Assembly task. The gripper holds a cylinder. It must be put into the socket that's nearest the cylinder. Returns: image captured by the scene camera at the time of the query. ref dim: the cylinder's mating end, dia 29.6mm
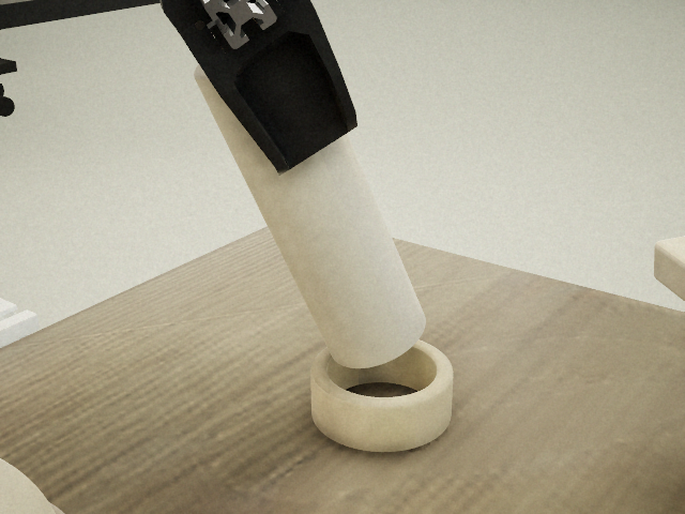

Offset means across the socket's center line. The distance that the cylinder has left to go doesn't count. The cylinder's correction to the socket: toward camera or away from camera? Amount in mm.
Toward camera, 3 mm.
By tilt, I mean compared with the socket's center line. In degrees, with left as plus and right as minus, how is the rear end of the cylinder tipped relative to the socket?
+21°
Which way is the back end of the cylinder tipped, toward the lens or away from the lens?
Toward the lens
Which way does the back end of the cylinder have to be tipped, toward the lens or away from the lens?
Away from the lens
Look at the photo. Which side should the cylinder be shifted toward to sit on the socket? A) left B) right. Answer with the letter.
B
